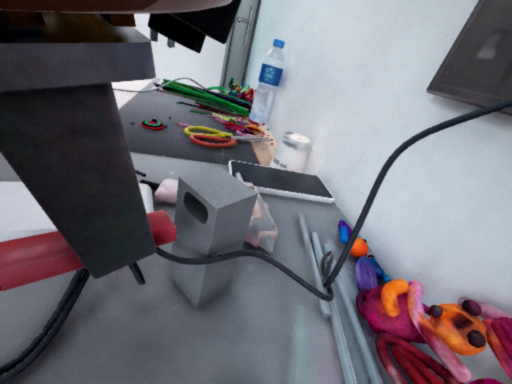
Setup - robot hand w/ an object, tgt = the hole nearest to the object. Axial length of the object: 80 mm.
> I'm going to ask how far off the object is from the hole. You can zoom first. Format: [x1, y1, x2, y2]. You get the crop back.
[0, 110, 260, 370]
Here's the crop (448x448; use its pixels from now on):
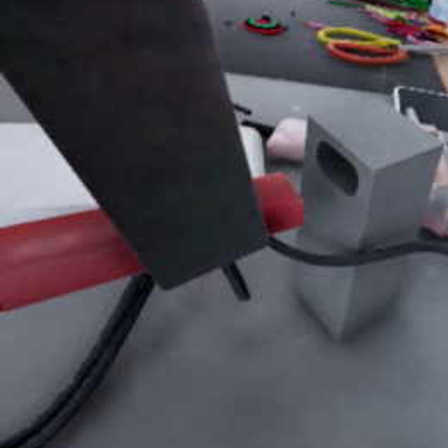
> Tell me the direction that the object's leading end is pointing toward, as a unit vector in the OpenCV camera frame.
[0.76, -0.15, 0.64]
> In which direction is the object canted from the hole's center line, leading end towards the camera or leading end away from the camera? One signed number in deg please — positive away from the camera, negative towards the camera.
-6
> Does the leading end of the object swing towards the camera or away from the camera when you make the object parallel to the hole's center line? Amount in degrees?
away, 6°
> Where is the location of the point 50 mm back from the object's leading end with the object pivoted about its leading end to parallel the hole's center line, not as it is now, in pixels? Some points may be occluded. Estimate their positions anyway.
[98, 270]
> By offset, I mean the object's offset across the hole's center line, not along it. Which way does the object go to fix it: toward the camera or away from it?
Toward the camera, 3.2 mm.
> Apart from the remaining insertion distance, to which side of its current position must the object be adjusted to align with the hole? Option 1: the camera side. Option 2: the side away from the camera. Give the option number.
1
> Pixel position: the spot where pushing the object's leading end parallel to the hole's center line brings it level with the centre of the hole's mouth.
[336, 182]
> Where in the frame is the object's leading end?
[292, 198]
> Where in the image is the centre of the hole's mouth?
[336, 168]
